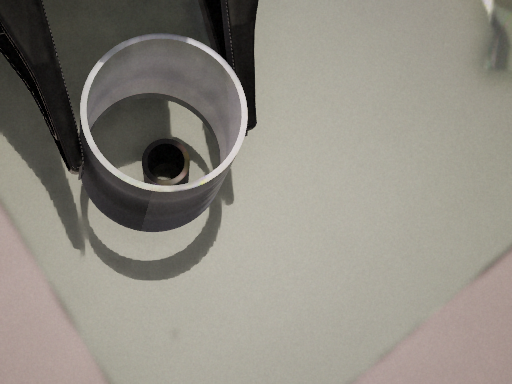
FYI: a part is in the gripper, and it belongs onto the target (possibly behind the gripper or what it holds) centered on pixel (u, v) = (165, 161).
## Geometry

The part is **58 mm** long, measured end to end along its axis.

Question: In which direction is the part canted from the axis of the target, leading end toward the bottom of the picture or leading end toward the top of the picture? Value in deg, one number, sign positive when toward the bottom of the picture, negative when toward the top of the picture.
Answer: 4.0

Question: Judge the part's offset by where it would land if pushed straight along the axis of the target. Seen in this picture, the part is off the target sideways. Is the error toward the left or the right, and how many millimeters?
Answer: Toward the left, 5 mm

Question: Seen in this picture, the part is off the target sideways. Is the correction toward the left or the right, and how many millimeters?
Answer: Toward the right, 5 mm

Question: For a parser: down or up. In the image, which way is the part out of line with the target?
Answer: down

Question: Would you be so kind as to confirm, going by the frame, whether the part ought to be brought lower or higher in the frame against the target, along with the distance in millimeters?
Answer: Higher, 1 mm

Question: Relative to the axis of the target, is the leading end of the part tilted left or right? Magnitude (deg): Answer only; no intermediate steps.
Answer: Left, 5.1°

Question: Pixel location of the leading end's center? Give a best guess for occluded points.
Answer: (151, 161)

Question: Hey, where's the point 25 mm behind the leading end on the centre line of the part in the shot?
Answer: (157, 141)

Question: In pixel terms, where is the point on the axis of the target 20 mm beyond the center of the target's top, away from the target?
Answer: (165, 149)

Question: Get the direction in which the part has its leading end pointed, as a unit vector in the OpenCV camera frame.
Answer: [-0.16, 0.26, 0.95]

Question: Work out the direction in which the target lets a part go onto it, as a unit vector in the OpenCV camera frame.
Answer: [-0.07, 0.19, 0.98]

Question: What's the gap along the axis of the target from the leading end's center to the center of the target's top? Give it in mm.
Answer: Can't tell exactly when looking along the axis: about 0 to 40 mm. A look from the side would help.

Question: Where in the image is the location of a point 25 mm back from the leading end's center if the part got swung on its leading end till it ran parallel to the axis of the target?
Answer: (150, 146)

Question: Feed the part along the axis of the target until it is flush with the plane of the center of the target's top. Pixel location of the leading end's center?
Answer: (152, 163)
